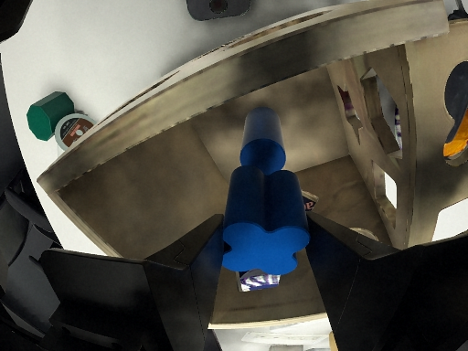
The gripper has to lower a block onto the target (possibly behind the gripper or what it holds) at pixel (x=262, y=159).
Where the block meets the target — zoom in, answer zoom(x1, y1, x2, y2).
zoom(170, 60, 380, 270)
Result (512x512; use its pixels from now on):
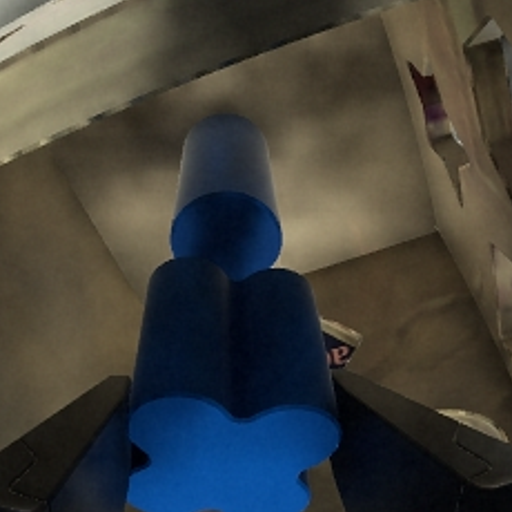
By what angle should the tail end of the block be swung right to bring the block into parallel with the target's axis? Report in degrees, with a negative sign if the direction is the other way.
-1
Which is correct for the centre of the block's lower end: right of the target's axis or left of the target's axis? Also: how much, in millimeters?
0 mm
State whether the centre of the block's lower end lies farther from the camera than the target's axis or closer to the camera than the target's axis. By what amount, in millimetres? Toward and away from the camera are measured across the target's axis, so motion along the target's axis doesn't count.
farther, 6 mm
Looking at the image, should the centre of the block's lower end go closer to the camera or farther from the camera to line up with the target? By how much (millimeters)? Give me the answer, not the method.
closer, 6 mm
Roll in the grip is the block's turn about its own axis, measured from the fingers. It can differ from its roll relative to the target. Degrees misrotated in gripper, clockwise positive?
+8°
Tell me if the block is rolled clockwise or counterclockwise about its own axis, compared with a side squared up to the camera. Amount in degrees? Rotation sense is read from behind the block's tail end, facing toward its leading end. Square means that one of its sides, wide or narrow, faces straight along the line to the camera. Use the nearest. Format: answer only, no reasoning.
clockwise, 10°
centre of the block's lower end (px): [224, 328]
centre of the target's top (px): [226, 243]
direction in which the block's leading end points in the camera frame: [0.09, -0.58, 0.81]
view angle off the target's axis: 33°
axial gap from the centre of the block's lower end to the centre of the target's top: 26 mm
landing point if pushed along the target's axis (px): [225, 262]
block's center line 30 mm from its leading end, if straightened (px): [222, 432]
